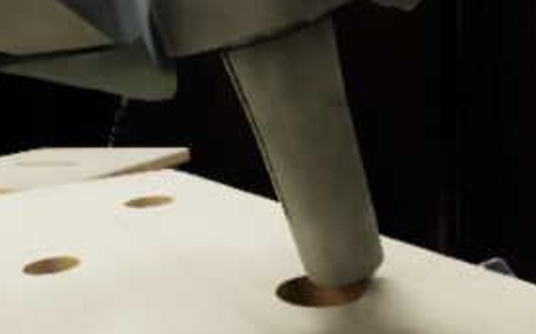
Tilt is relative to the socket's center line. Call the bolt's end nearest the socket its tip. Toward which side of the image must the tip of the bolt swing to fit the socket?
Left

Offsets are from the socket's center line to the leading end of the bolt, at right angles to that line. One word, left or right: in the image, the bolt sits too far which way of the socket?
right

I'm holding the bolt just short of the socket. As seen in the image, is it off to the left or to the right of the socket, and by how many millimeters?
To the right, 5 mm

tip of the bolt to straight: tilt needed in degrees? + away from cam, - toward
-11°

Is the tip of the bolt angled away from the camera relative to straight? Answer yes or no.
yes

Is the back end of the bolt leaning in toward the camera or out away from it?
toward

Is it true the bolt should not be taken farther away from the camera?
Yes

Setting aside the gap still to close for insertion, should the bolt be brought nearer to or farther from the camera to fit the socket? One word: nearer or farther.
nearer
